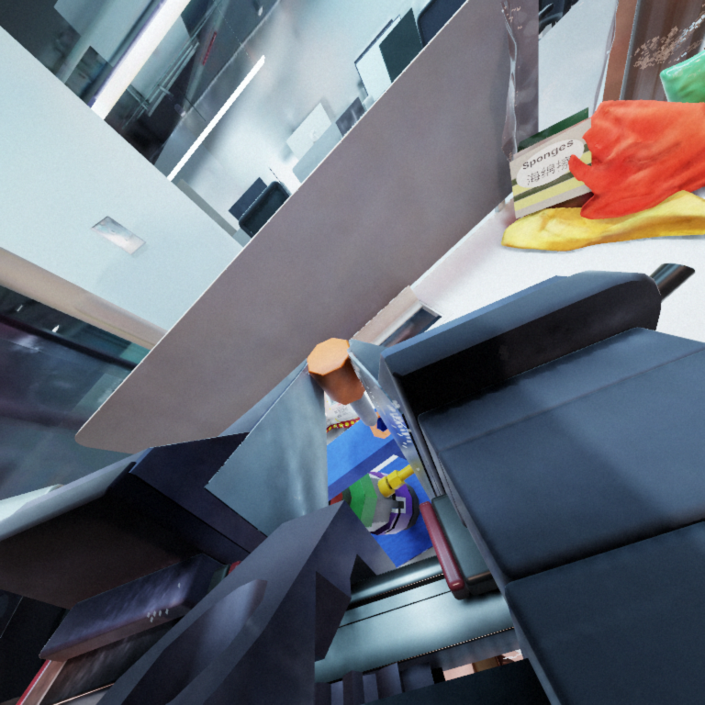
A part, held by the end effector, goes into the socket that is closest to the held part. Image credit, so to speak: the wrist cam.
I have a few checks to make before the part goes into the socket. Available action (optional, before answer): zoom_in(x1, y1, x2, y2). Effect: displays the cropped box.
zoom_in(320, 370, 440, 490)
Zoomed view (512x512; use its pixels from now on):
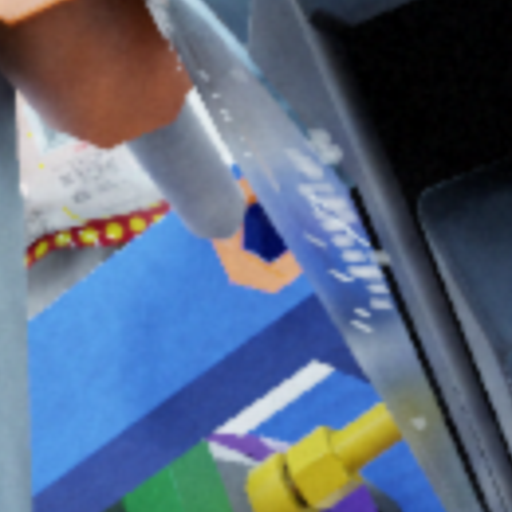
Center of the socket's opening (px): (267, 225)
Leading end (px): (222, 220)
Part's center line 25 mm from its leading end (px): (172, 145)
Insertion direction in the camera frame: [0.58, 0.51, 0.63]
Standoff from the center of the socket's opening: 25.3 mm
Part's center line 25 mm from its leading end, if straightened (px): (126, 165)
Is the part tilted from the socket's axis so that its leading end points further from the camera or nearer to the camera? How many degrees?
11° further
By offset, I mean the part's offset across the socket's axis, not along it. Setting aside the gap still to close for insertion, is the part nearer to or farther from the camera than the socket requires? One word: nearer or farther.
nearer
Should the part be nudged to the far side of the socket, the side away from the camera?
Yes
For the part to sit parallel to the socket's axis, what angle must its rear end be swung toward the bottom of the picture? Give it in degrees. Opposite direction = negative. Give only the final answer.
12
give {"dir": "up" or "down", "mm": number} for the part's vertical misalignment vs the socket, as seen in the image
{"dir": "down", "mm": 3.0}
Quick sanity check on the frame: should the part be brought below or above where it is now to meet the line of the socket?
Above
